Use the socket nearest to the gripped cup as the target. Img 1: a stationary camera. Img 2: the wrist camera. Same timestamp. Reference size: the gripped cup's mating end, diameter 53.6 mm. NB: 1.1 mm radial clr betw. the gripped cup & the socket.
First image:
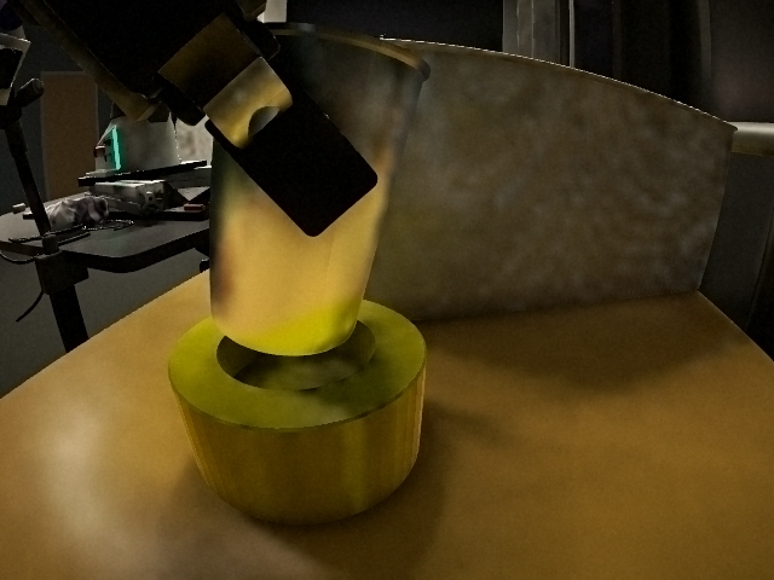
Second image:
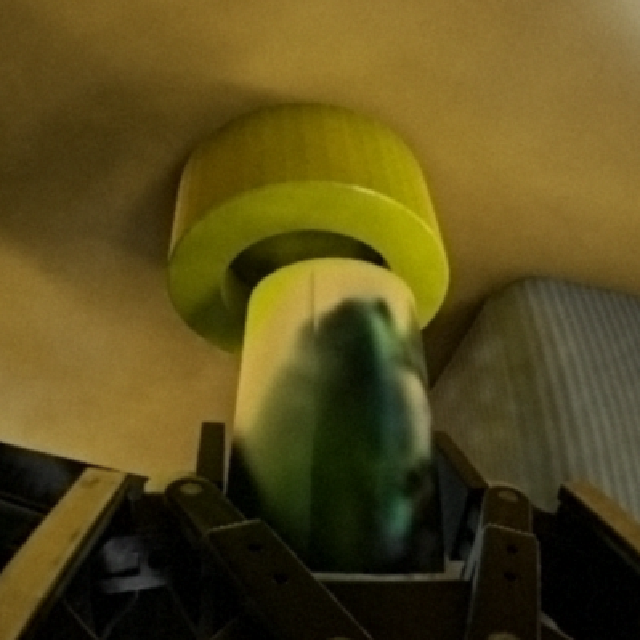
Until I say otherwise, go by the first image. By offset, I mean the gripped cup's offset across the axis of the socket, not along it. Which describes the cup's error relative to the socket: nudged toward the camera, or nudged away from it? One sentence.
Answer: It's nudged away from the camera.

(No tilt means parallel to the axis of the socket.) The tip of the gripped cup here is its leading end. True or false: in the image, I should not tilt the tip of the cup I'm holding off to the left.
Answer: True

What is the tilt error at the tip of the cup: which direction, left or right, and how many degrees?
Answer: Left, 10°

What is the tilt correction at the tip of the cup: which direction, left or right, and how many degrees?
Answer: Right, 10°

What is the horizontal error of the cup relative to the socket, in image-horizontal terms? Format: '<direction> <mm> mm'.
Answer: left 3.9 mm

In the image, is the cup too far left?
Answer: Yes

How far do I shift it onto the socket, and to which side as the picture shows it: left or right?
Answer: 3.9 mm to the right
